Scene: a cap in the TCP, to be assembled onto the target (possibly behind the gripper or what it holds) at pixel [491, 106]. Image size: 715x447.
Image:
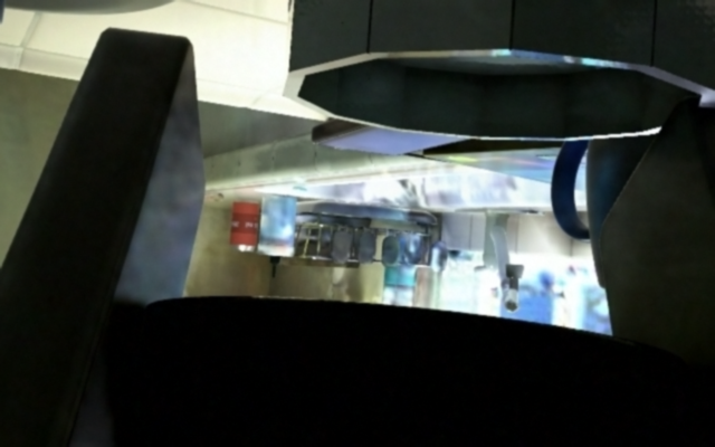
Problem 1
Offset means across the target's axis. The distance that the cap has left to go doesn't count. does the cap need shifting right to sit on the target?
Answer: yes
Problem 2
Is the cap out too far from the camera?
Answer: No
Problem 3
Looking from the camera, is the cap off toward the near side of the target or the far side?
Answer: Near side
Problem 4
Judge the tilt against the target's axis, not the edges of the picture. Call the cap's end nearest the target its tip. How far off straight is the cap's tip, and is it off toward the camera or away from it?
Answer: 12°, away from the camera
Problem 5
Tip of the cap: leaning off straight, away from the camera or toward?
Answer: Away
